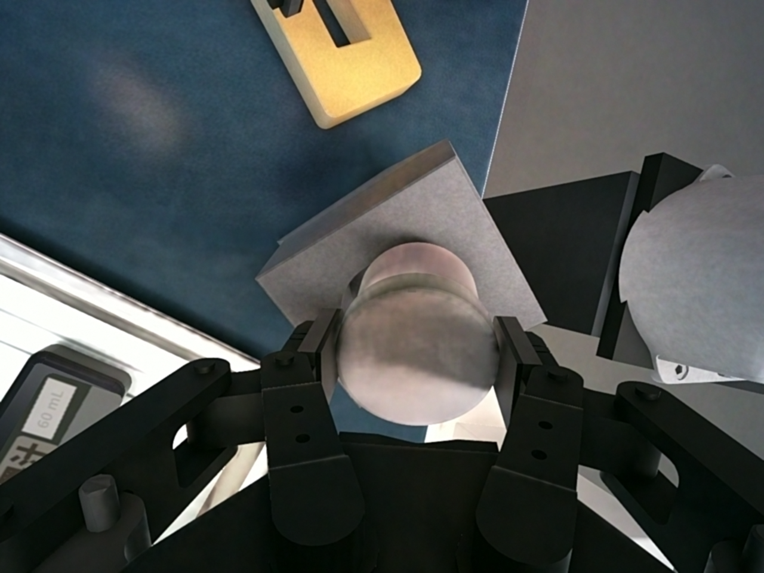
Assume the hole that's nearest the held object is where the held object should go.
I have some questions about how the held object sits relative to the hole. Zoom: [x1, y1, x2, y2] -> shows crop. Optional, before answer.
[300, 160, 590, 450]
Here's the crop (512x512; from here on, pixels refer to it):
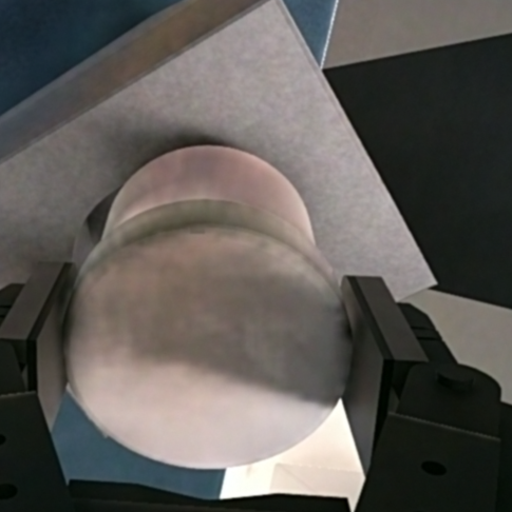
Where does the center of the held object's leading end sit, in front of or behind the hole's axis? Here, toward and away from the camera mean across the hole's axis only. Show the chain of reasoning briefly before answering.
Leading end at (207, 237), hole at (176, 270)
Gap along the axis ≈ 9.1 mm
Pushed straight in, it lands at (207, 220)
Its miss has a component of 50.4 px toward the viewer
Scale that way ≈ 3.57 px/mm
Offset = 50.4 / 3.57 = 14.1 mm
=> in front
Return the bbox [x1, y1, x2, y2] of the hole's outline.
[72, 173, 281, 357]
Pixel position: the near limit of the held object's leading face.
(210, 143)
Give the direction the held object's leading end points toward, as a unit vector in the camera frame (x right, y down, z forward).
[0.08, -0.43, 0.90]
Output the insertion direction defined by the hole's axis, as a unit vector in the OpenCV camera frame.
[0.07, -0.43, 0.90]
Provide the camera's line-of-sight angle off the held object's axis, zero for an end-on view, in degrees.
26°
